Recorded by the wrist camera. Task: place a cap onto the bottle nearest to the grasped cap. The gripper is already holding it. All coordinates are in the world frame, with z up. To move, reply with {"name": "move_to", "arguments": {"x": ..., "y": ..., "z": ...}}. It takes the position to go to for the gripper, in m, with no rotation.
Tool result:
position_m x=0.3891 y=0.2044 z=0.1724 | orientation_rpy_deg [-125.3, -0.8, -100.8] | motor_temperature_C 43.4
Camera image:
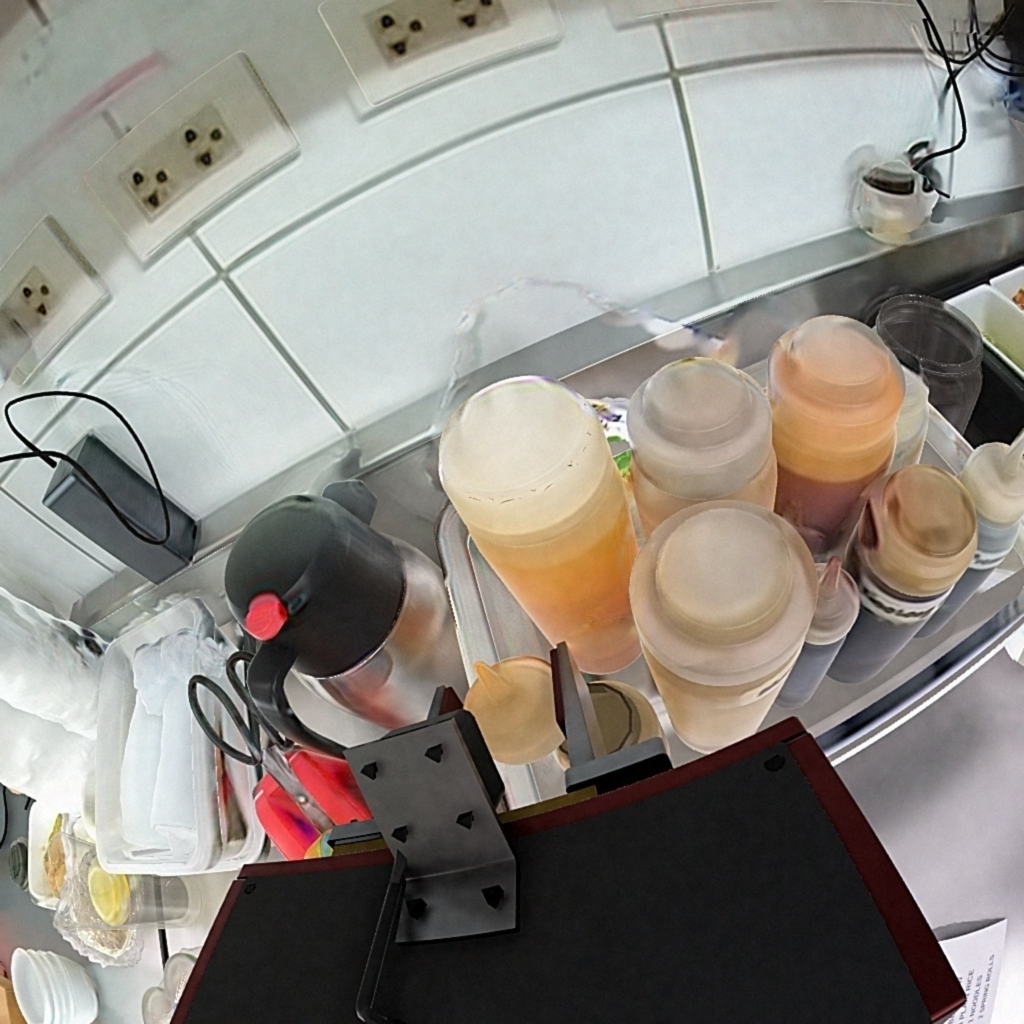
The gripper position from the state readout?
x=0.3891 y=0.2044 z=0.1724
